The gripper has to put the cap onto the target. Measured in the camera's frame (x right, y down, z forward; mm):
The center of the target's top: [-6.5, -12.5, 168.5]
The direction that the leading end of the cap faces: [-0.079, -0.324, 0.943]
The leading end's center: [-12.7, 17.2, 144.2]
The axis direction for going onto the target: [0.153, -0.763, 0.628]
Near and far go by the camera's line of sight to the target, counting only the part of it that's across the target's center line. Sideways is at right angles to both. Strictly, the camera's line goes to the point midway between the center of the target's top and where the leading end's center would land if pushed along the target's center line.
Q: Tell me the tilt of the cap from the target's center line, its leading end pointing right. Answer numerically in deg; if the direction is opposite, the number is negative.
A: -5.8
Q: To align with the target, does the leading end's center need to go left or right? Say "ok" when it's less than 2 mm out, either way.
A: ok
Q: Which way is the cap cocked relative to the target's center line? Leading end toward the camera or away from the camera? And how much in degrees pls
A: away, 33.8°
